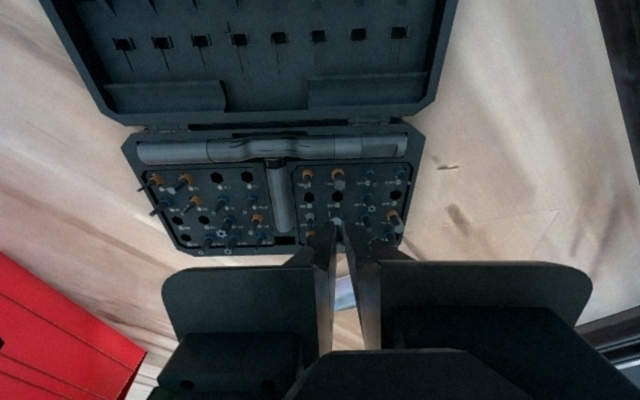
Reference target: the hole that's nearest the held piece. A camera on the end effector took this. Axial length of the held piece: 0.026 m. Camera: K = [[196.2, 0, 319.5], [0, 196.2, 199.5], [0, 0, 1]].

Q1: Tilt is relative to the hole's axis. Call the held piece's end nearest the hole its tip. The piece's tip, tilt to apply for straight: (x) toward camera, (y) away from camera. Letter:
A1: y
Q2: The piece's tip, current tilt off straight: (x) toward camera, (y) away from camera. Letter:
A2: x
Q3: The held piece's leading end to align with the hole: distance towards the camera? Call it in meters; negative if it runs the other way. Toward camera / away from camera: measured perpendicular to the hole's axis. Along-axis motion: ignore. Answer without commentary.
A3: 0.0046
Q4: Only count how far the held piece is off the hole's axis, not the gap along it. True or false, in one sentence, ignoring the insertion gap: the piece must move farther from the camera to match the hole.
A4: False, it must not move farther from the camera.
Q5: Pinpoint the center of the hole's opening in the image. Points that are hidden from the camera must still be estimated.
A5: (337, 196)
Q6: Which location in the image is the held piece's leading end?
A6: (334, 211)
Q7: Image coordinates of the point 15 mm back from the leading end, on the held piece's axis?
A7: (336, 228)
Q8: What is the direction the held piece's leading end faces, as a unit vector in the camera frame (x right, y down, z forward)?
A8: [-0.02, -0.57, 0.82]
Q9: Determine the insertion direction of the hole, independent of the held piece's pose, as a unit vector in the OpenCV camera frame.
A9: [0.00, -0.51, 0.86]
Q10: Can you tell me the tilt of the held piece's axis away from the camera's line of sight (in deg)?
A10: 38.3
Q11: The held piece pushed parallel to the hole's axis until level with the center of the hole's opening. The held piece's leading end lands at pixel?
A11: (333, 203)
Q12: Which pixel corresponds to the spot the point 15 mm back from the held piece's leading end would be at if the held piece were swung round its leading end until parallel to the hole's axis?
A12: (336, 226)
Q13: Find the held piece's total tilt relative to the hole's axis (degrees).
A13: 4.2
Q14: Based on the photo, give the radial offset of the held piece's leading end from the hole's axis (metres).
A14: 0.0055
